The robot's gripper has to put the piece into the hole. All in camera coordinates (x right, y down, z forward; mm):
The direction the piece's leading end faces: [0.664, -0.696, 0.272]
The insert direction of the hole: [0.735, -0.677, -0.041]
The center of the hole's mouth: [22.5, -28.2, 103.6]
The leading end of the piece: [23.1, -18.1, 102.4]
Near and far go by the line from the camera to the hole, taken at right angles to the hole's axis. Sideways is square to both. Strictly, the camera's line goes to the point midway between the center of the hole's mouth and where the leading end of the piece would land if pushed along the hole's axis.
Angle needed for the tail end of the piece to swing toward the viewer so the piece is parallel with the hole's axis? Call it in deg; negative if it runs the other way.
-18
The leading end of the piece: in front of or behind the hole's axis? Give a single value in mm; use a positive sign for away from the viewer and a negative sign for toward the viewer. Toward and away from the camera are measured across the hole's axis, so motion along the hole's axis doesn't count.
-1.5
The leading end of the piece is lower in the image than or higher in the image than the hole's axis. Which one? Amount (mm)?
Lower, 7.8 mm
